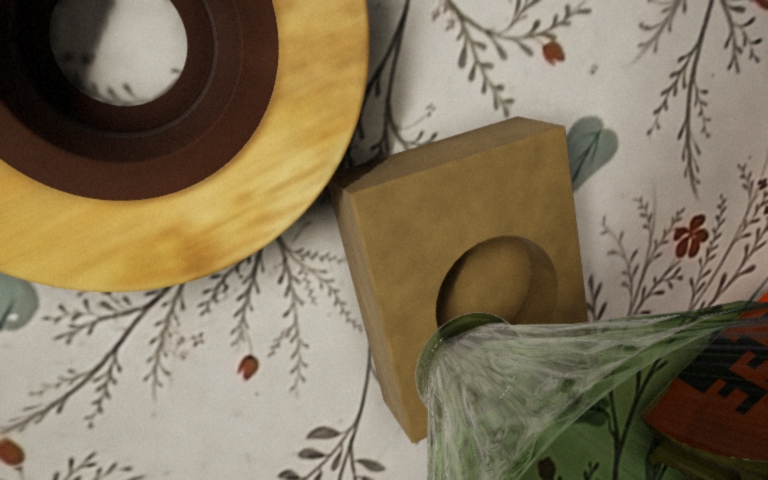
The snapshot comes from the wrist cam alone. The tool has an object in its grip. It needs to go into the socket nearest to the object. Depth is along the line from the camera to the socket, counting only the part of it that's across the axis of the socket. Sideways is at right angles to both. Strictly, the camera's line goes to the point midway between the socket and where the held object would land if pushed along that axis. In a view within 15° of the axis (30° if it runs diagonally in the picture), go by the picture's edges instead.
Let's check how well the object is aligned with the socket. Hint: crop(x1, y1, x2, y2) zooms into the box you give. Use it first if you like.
crop(300, 30, 750, 480)
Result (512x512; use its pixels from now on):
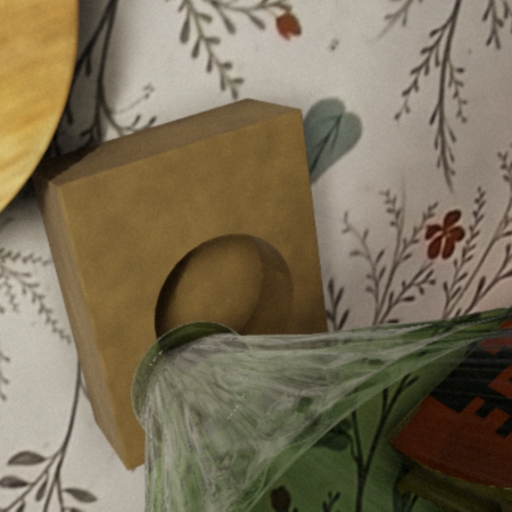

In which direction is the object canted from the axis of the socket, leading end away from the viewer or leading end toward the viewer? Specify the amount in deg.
0°

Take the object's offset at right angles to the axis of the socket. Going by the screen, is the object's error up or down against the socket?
The error is down on the screen.

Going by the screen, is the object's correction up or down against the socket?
The correction is up on the screen.

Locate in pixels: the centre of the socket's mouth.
(226, 309)

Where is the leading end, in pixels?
(191, 381)

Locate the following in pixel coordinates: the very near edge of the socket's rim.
(176, 263)

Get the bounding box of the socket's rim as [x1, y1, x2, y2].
[154, 233, 293, 380]

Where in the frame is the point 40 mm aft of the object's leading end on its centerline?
(291, 482)

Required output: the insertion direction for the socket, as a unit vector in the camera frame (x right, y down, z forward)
[-0.33, -0.27, 0.90]

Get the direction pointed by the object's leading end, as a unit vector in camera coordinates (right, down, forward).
[-0.33, -0.27, 0.91]

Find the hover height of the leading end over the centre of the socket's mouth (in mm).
5.3 mm

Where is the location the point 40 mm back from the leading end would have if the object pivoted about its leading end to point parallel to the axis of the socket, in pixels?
(292, 483)

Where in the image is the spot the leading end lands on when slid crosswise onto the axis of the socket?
(237, 317)

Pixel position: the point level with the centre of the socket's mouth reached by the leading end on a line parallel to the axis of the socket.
(181, 371)

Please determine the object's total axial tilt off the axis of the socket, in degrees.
0°
